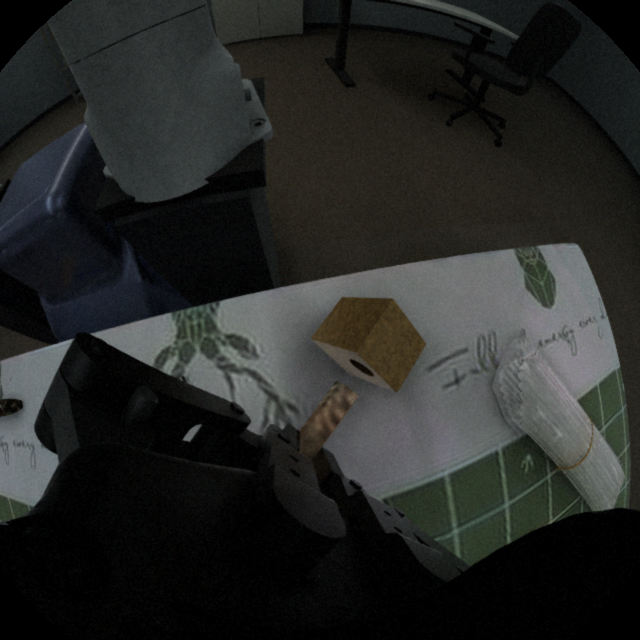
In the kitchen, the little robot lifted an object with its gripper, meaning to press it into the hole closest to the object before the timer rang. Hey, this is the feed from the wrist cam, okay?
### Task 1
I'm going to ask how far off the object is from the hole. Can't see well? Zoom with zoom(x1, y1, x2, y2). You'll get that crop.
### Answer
zoom(250, 360, 400, 510)
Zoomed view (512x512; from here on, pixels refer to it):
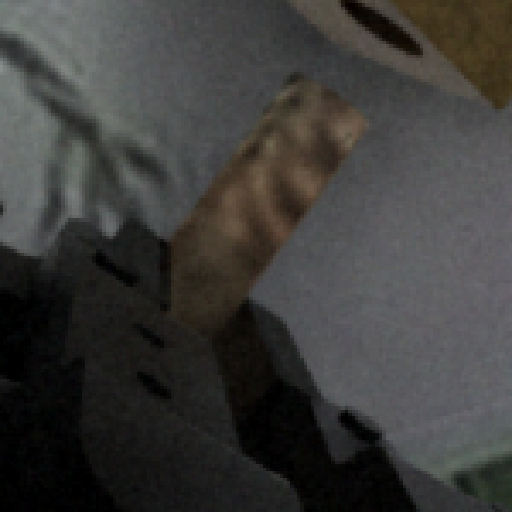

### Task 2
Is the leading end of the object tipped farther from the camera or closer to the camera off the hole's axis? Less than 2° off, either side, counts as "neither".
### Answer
neither

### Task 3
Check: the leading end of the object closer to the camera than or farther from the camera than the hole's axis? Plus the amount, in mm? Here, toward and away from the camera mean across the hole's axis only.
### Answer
Unclear from this view: probably between 10.0 mm closer and 0.0 mm. I'd look again from closer, or from another side.

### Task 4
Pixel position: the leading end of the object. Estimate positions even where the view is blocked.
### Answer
(331, 96)

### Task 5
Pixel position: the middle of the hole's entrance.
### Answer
(381, 27)

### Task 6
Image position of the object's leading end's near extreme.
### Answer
(335, 91)

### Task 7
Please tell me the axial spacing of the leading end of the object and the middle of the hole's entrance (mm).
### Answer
13.2

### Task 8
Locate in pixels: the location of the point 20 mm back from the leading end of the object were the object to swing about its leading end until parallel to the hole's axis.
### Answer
(250, 209)

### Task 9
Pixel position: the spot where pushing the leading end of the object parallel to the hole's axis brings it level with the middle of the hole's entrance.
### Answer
(382, 23)

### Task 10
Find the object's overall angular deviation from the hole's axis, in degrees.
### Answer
0

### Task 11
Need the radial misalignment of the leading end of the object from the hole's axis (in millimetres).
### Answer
2.7
